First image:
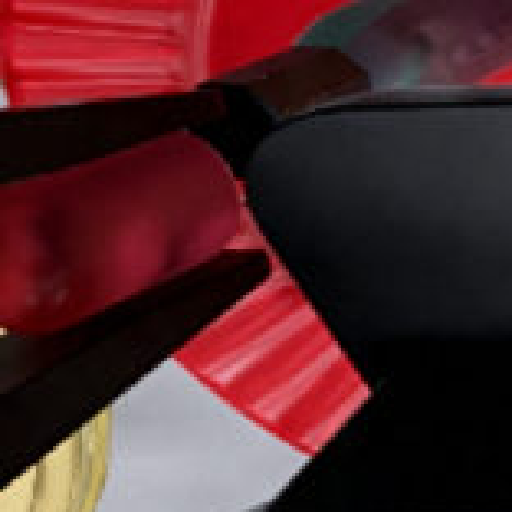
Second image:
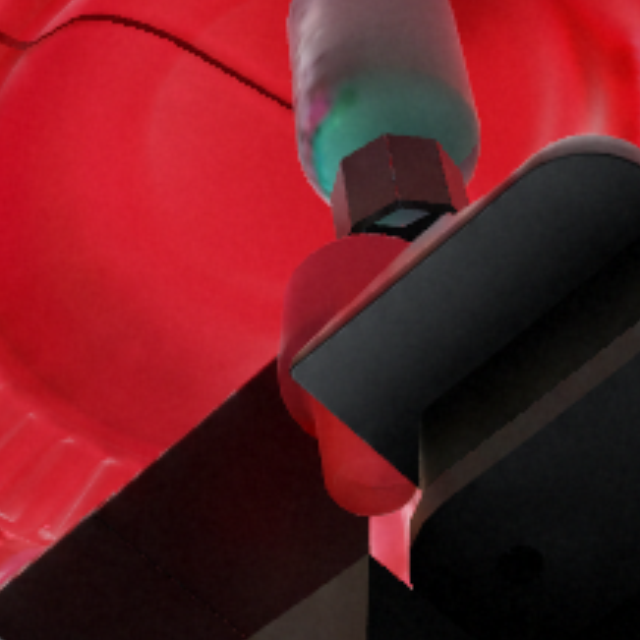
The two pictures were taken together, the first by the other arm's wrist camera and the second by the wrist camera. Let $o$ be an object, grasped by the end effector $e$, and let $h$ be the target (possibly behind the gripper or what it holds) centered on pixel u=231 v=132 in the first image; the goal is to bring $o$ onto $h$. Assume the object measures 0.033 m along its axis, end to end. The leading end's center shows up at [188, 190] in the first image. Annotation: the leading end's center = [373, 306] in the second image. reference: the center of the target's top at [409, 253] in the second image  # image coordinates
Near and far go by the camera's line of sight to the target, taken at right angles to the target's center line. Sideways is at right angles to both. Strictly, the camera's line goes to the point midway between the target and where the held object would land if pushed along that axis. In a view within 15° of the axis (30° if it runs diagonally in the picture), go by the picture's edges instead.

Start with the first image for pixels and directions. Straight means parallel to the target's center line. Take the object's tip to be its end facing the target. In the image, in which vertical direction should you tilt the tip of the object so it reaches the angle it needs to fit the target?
Up
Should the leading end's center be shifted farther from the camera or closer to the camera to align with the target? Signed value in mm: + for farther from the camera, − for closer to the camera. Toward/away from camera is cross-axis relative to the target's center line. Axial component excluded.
-2.9
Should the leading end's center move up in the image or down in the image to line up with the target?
Up
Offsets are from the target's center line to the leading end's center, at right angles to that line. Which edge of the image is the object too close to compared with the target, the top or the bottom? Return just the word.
bottom
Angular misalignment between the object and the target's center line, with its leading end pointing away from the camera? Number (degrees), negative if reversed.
-10
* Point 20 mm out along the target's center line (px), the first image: [47, 215]
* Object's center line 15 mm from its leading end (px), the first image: [22, 255]
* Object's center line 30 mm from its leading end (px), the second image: [380, 461]
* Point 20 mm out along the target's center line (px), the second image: [432, 370]
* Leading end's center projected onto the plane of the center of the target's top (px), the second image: [368, 273]
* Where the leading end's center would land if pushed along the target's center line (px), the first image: [236, 167]
